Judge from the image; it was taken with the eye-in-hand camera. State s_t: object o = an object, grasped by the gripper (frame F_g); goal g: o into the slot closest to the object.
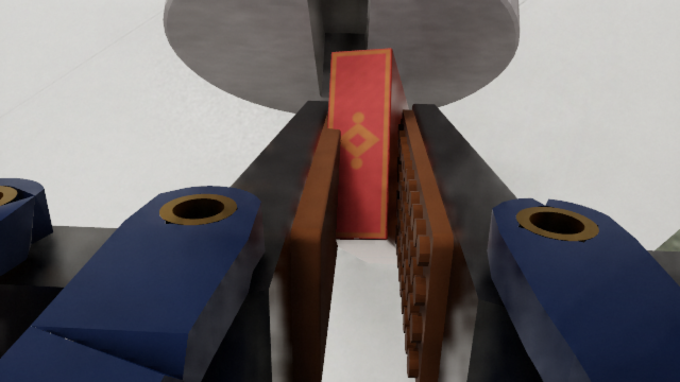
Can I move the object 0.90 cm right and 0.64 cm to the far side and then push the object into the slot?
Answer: No. That move goes the wrong way. Turn the object 12.2° clockwise, as seen from its tail end. Shift the object 0.90 cm left and 0.64 cm to the far side. Then slide it straight in.
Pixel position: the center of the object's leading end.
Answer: [381, 99]
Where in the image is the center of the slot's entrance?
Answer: [340, 57]
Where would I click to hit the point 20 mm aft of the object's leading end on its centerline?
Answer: [378, 194]
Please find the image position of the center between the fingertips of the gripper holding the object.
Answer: [368, 161]
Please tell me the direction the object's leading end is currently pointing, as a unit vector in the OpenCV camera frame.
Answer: [0.05, -0.97, 0.22]
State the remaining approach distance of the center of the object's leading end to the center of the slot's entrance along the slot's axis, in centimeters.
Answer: 1.25 cm
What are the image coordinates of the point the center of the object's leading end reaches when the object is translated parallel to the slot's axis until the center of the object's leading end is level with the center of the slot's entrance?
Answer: [382, 44]
